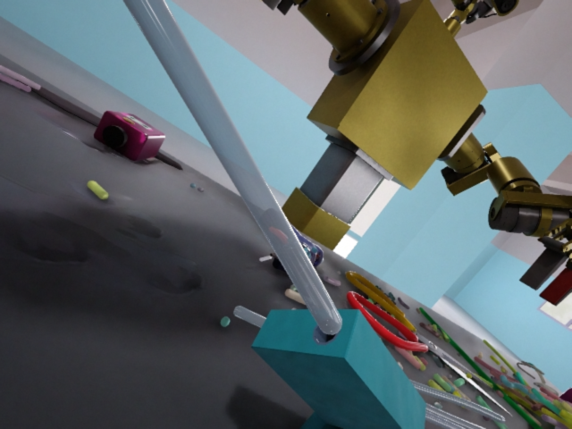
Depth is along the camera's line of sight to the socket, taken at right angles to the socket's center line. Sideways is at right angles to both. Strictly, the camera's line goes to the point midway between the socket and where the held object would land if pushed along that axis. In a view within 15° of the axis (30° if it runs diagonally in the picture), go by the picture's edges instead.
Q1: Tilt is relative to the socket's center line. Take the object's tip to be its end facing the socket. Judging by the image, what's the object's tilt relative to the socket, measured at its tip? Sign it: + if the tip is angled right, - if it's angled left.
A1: -7°

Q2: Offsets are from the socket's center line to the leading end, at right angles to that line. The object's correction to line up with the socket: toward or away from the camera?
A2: Away

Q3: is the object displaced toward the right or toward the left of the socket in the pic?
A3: toward the right
